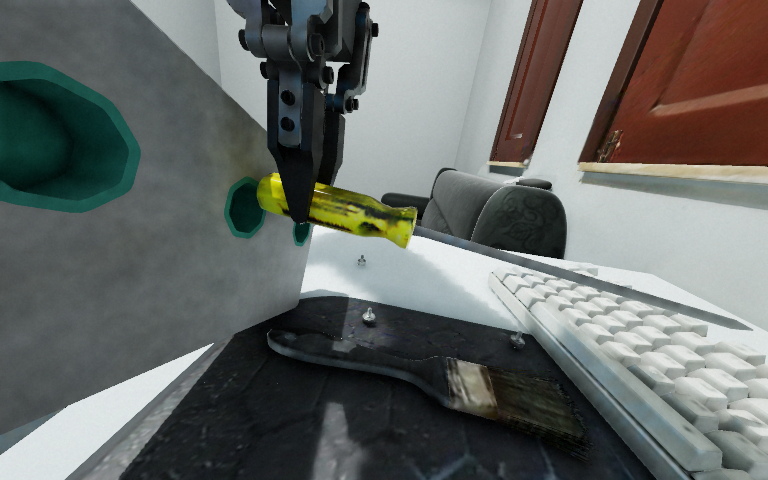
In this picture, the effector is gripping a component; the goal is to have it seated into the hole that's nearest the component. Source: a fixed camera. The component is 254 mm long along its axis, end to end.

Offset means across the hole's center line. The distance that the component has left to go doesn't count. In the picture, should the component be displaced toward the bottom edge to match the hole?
Yes

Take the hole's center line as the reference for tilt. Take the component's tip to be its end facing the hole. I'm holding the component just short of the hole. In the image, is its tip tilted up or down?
Up

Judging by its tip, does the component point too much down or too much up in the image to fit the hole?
up

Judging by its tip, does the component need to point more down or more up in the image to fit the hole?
down

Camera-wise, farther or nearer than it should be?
Farther
